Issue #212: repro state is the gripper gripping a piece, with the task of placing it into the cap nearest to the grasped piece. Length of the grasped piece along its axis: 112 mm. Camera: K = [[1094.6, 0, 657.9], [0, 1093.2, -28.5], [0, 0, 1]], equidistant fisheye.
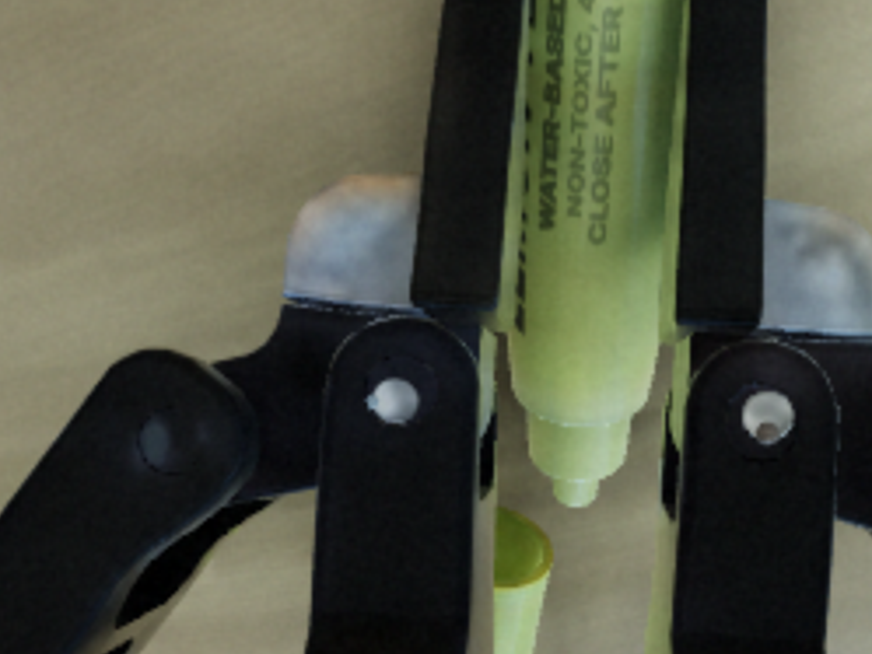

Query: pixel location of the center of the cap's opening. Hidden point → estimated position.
x=493, y=544
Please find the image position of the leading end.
x=574, y=505
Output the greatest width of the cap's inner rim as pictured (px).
100
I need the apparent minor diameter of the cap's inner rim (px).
66
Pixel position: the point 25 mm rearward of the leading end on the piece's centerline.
x=582, y=346
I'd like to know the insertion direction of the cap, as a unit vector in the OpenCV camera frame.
[-0.26, 0.94, 0.21]
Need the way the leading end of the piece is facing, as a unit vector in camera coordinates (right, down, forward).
[-0.08, 0.97, 0.25]
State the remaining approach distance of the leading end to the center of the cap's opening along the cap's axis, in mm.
8.4 mm
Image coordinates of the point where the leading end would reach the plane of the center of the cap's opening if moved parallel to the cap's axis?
x=559, y=549
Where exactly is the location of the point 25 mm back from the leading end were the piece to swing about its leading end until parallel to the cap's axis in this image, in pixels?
x=623, y=348
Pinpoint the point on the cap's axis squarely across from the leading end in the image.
x=506, y=498
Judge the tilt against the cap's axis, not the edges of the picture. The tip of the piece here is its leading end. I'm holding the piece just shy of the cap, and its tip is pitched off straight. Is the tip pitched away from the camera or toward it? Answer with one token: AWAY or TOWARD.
AWAY
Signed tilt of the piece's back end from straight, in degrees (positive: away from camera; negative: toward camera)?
-3°
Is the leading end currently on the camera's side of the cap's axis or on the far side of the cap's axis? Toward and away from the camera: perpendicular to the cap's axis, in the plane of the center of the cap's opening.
far side
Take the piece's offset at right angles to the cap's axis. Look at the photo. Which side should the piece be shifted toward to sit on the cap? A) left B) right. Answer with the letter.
A
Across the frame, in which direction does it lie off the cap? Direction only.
right
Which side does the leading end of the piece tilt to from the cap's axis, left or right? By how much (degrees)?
11° right
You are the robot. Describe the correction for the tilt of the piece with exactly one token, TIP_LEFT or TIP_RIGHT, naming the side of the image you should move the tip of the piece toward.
TIP_LEFT
